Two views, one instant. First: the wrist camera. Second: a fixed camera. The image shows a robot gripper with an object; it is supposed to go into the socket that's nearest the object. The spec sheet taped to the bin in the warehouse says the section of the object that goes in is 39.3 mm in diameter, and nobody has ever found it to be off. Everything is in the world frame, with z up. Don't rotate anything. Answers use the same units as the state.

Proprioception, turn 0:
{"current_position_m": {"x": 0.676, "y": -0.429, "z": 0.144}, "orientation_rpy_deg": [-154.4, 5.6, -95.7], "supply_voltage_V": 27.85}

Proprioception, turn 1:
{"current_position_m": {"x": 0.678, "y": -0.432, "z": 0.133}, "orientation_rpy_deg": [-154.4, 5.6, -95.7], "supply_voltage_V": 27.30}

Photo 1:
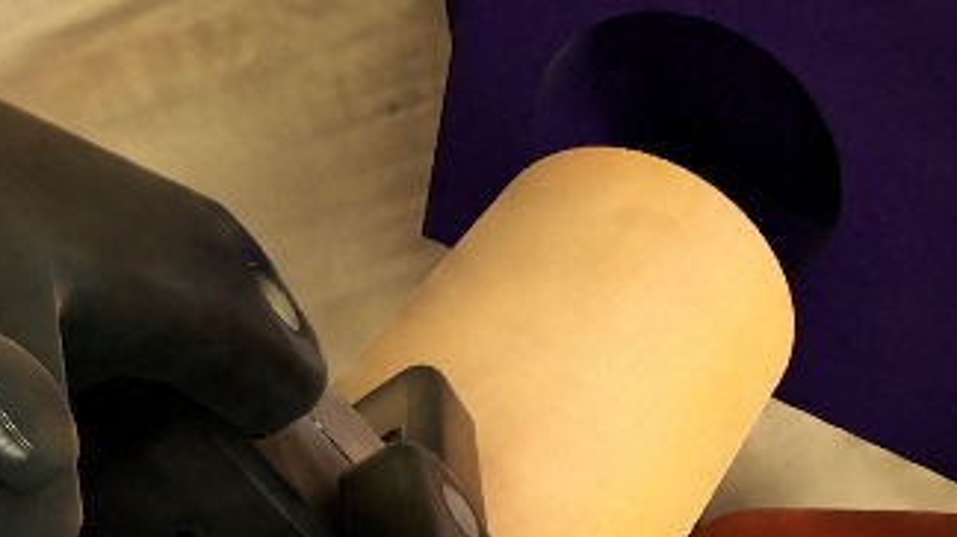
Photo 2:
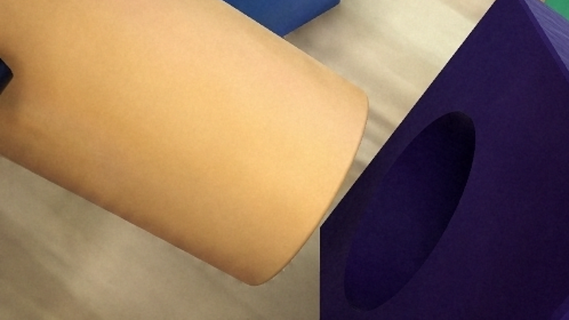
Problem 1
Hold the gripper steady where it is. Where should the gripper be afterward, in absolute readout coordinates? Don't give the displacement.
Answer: {"x": 0.678, "y": -0.432, "z": 0.133}
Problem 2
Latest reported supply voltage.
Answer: 27.30 V
